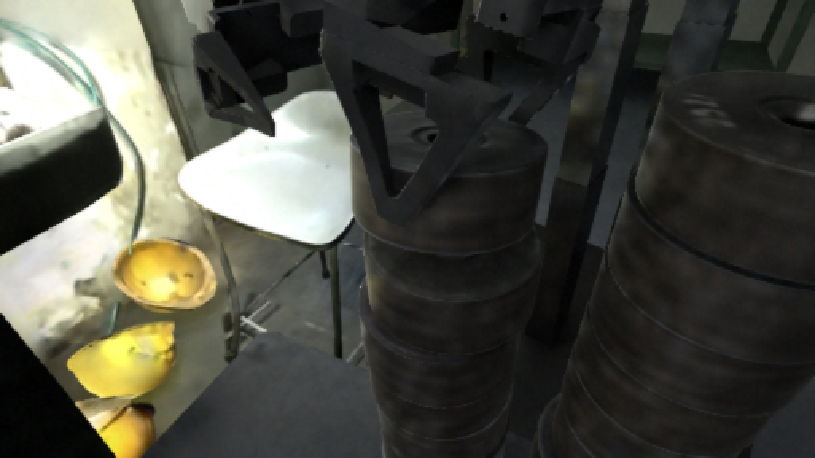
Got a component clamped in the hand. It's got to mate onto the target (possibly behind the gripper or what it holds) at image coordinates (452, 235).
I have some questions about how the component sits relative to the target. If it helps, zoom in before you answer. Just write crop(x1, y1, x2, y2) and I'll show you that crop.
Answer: crop(290, 120, 610, 440)
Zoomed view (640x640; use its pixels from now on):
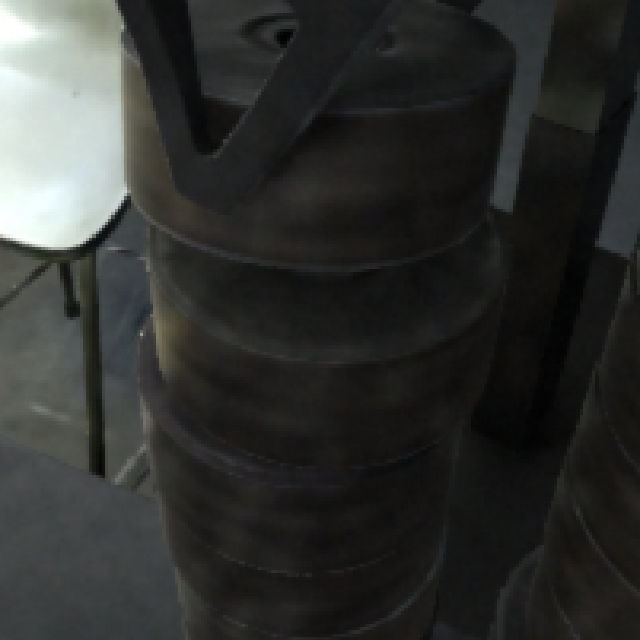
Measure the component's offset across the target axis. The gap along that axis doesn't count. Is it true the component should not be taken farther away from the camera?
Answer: Yes
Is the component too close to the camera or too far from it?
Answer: Too far
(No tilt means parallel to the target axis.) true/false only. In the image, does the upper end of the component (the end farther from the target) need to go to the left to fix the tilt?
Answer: true
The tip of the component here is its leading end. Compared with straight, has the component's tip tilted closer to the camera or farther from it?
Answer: Closer to the camera.
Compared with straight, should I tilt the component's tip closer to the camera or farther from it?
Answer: Farther from the camera.
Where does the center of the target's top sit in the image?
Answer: [325, 230]
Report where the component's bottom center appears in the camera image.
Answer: [305, 176]
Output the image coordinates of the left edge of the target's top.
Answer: [146, 225]
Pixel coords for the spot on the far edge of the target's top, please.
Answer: [326, 134]
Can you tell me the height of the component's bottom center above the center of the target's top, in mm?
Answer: 11.0 mm
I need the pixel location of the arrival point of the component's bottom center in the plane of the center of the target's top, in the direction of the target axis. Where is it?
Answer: [305, 208]
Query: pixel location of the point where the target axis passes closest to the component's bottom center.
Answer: [326, 197]
